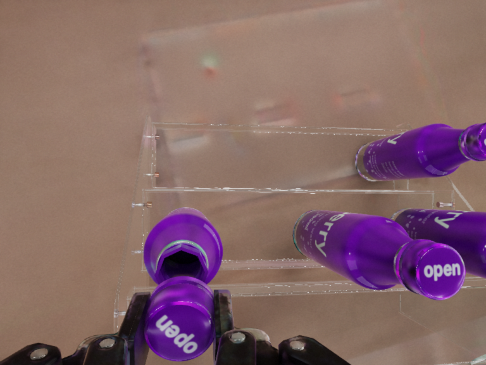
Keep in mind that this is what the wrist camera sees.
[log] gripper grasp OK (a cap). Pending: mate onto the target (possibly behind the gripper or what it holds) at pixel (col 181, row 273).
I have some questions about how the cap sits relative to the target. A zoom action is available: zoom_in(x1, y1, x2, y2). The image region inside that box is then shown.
zoom_in(80, 165, 280, 365)
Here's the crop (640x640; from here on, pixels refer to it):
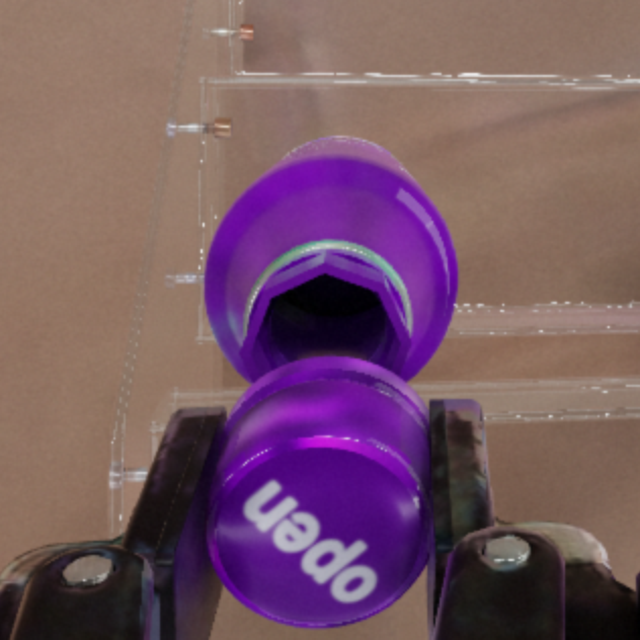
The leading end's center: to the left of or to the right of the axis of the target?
Right
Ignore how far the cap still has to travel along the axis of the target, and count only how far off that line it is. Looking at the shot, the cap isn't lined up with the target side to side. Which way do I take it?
Left
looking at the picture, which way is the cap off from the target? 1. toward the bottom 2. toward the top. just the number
1
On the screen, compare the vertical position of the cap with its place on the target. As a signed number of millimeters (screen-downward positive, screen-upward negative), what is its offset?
+12.2 mm
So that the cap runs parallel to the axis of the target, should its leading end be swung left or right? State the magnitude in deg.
Left, 3 deg
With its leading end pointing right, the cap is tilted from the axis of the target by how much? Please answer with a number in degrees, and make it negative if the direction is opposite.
3
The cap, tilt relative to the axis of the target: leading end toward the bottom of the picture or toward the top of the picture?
Up
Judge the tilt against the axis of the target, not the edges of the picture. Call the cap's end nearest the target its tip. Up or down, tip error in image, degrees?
Up 17°
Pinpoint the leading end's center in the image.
x=330, y=454
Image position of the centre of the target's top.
x=326, y=348
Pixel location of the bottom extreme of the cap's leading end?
x=331, y=548
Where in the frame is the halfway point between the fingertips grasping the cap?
x=331, y=475
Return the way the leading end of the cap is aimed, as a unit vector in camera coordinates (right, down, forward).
[-0.08, -0.25, 0.96]
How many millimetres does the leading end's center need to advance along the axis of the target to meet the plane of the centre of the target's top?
Can't tell exactly from nearly end-on: about 0 to 17 mm. A side view would settle it.
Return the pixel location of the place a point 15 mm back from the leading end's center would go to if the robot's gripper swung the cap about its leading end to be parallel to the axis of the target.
x=328, y=490
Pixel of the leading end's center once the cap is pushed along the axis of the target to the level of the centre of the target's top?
x=331, y=435
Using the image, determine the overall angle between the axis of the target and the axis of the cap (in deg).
17 deg
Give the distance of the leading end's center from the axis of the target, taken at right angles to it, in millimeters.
12.3 mm
